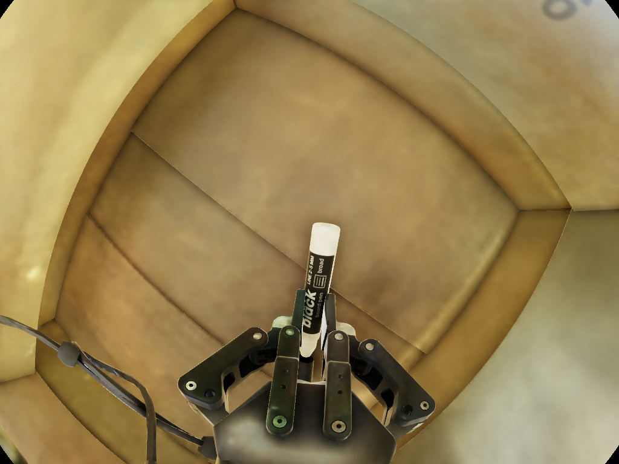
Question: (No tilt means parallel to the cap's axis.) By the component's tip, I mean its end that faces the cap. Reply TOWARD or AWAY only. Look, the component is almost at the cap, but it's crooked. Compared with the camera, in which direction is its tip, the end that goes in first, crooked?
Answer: AWAY
